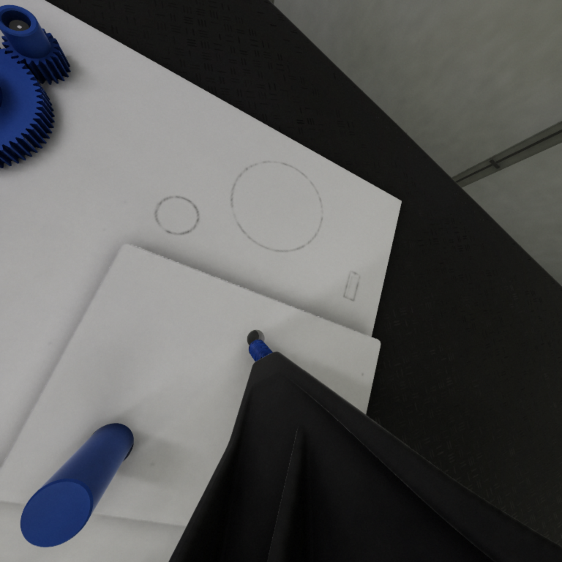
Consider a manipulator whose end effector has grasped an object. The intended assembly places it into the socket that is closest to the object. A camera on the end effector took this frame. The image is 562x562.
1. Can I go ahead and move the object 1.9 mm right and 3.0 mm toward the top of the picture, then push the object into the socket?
Not yet. Tilt the object's rear end 7 degrees left and 17 degrees toward the top of the picture, pivoting on its leading end. Then make that move, and push it straight in.
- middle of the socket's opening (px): (256, 338)
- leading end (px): (256, 347)
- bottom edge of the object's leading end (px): (255, 355)
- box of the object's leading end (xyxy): [248, 339, 264, 355]
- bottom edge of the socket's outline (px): (255, 347)
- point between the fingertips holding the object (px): (279, 365)
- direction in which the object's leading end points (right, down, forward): [-0.40, -0.14, 0.91]
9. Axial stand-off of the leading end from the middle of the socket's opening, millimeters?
Unclear when looking along the axis: about 4 to 18 mm. A look from the side would settle it.
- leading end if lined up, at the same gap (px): (260, 340)
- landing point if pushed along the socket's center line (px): (252, 344)
